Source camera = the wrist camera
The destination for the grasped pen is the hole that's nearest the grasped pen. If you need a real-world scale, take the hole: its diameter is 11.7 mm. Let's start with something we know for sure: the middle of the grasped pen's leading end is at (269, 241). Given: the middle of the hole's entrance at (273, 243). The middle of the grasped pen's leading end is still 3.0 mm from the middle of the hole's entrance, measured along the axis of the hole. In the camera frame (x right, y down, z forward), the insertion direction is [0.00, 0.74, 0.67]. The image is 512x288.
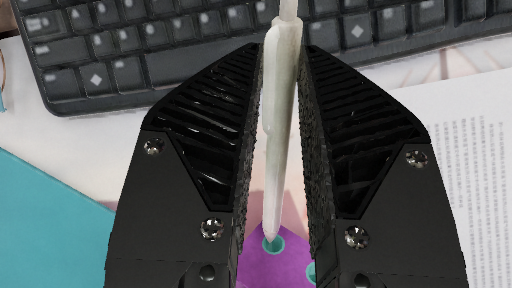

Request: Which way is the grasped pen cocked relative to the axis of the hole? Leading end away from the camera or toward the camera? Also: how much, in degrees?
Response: Toward, 1 degree
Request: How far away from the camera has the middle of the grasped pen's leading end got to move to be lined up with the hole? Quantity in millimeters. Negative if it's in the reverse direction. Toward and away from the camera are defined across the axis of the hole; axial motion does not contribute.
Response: 0.6
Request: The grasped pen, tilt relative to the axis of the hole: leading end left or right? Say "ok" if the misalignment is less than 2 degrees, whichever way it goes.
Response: ok
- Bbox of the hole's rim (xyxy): [264, 235, 282, 252]
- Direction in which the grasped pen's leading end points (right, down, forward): [-0.01, 0.75, 0.66]
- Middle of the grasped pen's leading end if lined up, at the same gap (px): (273, 241)
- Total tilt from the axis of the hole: 1 degree
